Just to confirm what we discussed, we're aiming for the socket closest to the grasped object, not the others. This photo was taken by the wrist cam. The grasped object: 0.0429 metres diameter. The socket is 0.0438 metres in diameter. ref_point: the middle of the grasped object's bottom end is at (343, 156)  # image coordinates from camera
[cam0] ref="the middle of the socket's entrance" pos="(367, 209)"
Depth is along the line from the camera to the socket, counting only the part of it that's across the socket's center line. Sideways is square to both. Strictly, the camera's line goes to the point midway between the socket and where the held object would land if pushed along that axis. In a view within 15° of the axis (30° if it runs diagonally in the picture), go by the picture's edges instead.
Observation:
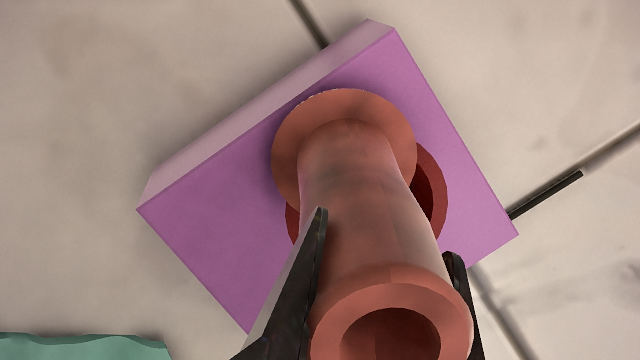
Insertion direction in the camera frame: [-0.12, -0.33, 0.94]
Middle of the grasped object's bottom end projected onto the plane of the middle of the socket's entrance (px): (339, 149)
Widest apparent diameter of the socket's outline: 135 px
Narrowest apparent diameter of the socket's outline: 122 px
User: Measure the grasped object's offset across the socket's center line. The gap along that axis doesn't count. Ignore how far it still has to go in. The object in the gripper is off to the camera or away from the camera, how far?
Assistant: To the camera, 22.9 mm.
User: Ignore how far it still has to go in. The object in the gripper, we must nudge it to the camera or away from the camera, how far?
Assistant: Away from the camera, 22.9 mm.
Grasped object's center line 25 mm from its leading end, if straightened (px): (359, 184)
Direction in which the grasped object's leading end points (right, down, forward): [-0.05, -0.40, 0.91]
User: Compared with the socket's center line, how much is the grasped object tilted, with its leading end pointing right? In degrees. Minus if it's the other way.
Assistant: 6
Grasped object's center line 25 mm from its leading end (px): (351, 192)
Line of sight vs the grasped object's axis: 22°
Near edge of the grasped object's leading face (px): (309, 95)
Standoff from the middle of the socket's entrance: 8.2 mm
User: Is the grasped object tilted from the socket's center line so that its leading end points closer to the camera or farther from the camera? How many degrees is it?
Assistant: 2° closer
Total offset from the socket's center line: 23.0 mm
